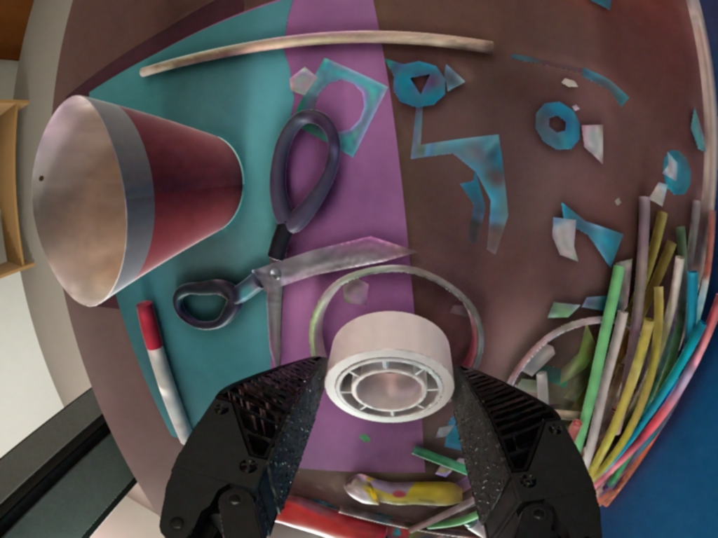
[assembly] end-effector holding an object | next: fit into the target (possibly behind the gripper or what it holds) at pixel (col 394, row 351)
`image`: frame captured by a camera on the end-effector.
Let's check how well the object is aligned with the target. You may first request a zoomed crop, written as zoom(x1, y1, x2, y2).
zoom(250, 150, 590, 490)
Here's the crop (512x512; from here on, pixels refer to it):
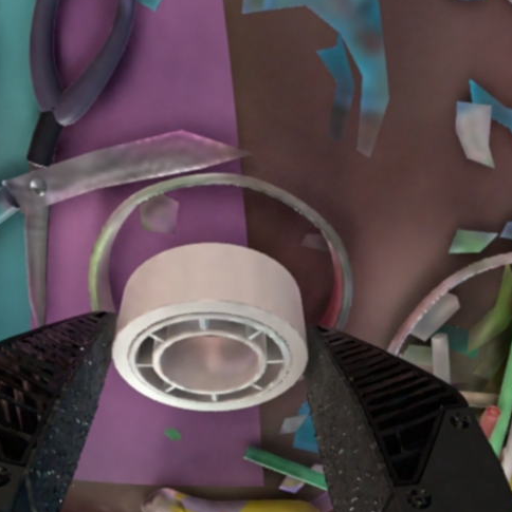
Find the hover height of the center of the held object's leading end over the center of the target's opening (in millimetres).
12.3
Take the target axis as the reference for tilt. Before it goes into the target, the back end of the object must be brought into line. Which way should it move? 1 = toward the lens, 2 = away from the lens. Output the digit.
1
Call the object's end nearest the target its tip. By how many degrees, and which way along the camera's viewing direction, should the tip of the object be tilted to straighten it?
17.5° away from the camera
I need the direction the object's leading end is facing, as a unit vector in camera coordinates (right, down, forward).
[0.10, -0.56, 0.82]
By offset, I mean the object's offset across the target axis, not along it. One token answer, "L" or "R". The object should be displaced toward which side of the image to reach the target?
R
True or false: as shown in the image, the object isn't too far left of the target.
False
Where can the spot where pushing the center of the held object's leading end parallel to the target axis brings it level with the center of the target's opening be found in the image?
(215, 288)
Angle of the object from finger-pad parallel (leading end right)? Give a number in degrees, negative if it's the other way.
0.0
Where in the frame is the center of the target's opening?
(217, 304)
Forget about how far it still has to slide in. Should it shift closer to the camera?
No
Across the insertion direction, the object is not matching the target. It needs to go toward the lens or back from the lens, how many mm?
Back from the lens, 5.6 mm.
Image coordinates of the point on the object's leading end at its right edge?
(298, 314)
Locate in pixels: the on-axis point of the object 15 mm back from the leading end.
(210, 349)
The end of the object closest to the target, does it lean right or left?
It leans left.
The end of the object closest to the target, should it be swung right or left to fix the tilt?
It should be swung right.
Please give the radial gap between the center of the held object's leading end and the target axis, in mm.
5.8
